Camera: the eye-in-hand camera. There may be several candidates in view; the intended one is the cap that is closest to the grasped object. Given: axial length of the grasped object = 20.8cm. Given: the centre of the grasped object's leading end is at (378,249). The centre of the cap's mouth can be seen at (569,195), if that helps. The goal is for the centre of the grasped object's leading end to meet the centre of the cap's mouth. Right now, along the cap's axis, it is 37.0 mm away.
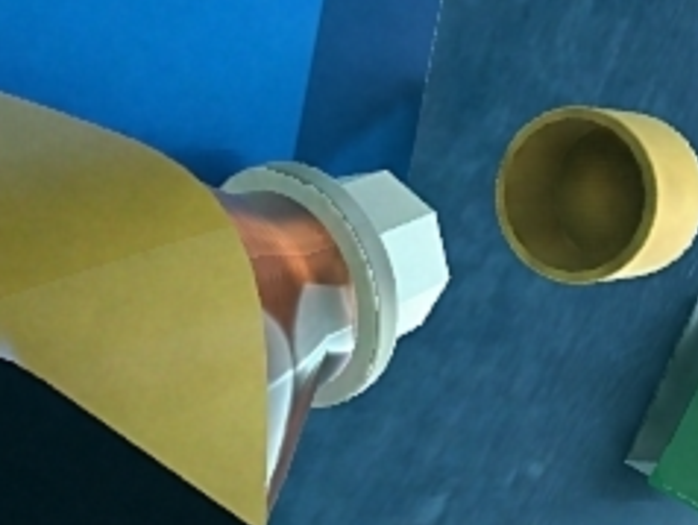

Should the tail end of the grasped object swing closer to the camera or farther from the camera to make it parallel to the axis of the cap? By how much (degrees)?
Farther, 4 degrees
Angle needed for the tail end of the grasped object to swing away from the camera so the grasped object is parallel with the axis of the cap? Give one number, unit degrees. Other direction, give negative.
4
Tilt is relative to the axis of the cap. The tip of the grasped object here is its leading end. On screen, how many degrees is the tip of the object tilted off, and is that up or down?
13°, up
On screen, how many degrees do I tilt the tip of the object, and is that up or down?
13°, down
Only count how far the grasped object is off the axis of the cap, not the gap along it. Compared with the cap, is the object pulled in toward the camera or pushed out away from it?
Pushed out
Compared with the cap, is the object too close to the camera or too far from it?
Too far
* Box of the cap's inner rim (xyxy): [503, 117, 645, 272]
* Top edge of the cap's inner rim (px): (564,118)
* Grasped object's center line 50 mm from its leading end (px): (85,374)
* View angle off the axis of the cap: 31 degrees
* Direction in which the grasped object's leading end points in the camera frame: [0.71, -0.22, 0.67]
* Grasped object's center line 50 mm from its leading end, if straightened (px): (59,272)
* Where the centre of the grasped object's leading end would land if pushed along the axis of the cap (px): (524,238)
